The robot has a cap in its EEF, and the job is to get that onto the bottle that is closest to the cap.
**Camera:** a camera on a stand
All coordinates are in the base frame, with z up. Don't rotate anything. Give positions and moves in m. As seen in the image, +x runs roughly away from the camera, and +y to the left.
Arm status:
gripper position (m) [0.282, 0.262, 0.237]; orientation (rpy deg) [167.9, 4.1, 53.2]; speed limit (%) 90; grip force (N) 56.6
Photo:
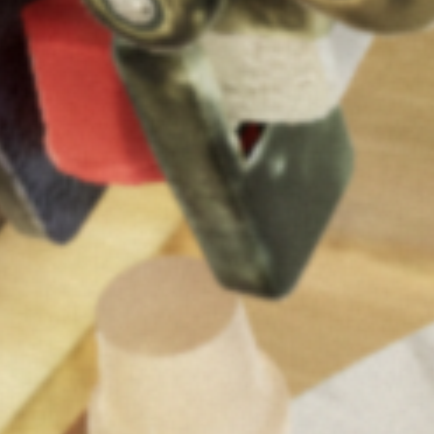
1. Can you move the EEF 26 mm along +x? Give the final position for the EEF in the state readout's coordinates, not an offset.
[0.308, 0.262, 0.237]
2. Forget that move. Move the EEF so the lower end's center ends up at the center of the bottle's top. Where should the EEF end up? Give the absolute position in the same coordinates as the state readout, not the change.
[0.283, 0.265, 0.211]
